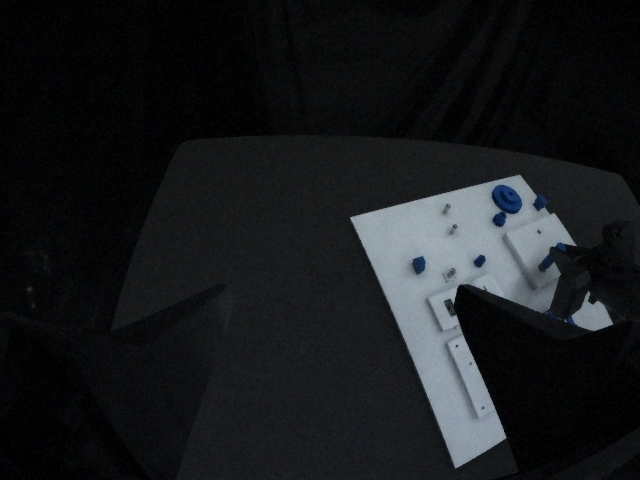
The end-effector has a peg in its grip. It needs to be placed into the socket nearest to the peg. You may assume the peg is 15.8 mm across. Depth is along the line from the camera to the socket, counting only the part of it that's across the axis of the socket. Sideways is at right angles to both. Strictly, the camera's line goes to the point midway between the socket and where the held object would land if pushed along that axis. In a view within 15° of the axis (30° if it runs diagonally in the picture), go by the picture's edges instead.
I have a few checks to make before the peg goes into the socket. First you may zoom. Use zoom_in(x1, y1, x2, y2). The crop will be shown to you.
zoom_in(500, 190, 600, 290)
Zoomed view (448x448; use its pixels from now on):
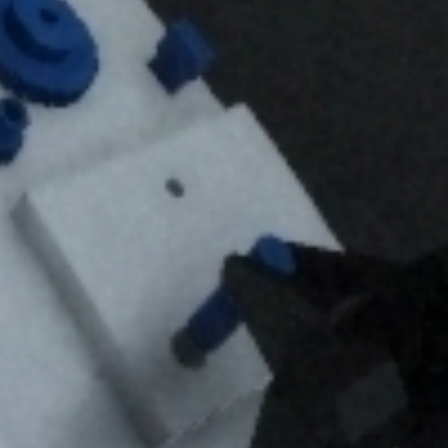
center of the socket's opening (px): (189, 348)
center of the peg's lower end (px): (202, 334)
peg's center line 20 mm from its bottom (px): (231, 303)
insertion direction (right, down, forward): [0.01, 0.53, 0.85]
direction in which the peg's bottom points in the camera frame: [0.02, 0.59, 0.81]
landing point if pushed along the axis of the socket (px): (183, 350)
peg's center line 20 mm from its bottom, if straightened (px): (233, 306)
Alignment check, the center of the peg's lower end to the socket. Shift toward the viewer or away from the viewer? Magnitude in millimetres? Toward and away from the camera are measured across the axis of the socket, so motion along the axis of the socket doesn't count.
Hard to tell from this view: somewhere between 1.0 mm away and 11.0 mm away. A closer look or another angle would help.
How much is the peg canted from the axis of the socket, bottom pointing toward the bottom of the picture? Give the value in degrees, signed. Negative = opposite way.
4
